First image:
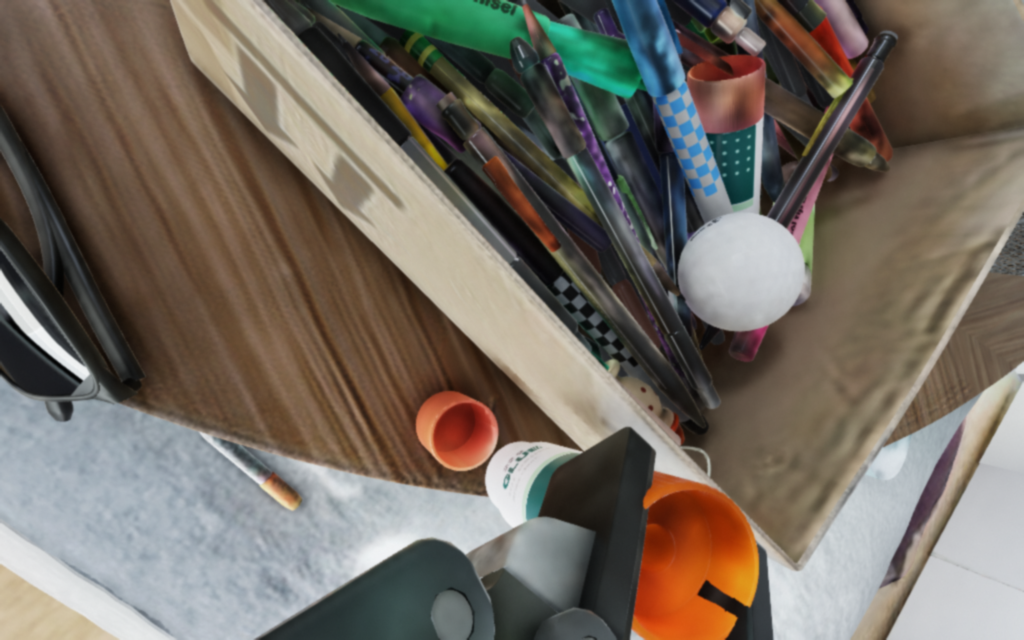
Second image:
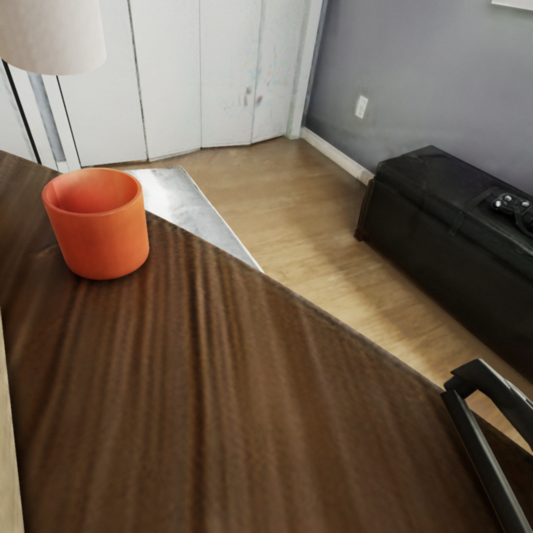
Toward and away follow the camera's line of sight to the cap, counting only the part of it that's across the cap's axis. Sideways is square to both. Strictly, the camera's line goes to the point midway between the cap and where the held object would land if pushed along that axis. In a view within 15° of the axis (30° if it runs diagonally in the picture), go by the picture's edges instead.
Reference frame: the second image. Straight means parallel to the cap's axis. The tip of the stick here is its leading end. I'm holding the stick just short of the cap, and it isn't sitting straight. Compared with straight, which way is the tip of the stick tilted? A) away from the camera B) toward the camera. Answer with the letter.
A
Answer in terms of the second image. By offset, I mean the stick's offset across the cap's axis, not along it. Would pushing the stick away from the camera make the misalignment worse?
Yes
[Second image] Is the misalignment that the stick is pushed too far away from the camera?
Yes
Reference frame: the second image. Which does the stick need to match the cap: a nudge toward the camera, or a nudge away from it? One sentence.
It needs a nudge toward the camera.
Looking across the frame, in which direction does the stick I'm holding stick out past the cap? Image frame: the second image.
To the left.
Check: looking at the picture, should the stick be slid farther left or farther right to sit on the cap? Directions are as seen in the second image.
Farther right
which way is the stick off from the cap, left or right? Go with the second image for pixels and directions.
left
